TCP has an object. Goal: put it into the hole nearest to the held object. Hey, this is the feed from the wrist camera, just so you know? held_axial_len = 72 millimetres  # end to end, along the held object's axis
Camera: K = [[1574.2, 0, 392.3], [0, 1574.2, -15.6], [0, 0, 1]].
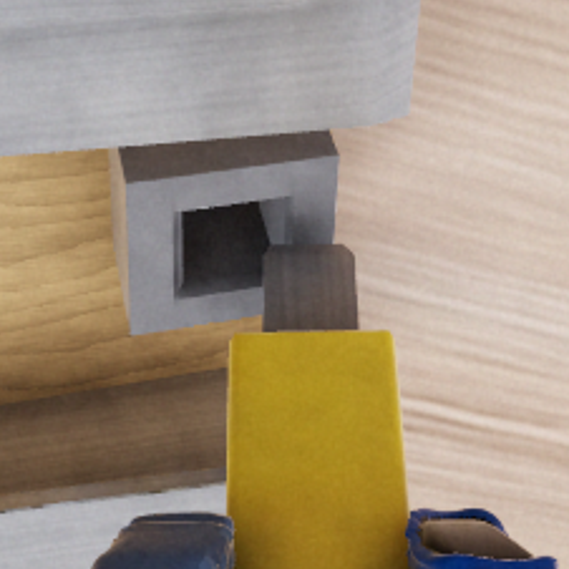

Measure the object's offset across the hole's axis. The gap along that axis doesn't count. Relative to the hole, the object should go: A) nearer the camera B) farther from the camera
A
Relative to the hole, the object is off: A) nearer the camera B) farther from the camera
B
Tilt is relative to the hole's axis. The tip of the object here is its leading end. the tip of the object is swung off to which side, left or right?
right
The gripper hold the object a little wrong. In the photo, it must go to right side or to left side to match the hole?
Left side
